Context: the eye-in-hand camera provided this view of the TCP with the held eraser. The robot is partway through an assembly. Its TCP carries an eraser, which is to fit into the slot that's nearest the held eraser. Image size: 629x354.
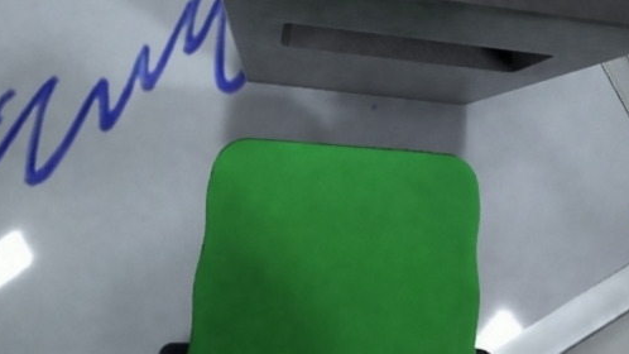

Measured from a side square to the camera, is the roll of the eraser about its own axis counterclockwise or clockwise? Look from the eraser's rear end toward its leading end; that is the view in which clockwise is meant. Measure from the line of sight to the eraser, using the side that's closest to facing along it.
Clockwise

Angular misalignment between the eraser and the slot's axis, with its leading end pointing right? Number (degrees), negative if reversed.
-1

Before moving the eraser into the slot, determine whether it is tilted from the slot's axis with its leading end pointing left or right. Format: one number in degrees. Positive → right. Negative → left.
-1

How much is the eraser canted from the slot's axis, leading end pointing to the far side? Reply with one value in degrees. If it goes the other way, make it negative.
-1

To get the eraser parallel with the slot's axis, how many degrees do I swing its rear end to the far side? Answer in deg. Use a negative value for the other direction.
-1

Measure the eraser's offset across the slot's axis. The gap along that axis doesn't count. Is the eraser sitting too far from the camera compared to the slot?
Yes

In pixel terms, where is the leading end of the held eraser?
(346, 144)

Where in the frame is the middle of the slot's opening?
(410, 50)

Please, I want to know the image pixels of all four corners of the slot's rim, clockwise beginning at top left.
(282, 22), (557, 55), (512, 72), (280, 45)

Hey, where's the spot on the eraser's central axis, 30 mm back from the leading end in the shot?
(336, 295)

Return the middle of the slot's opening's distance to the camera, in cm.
12.4 cm

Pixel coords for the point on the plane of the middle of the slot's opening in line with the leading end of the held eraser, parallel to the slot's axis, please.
(355, 49)

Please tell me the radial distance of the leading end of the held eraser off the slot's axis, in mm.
13.5 mm
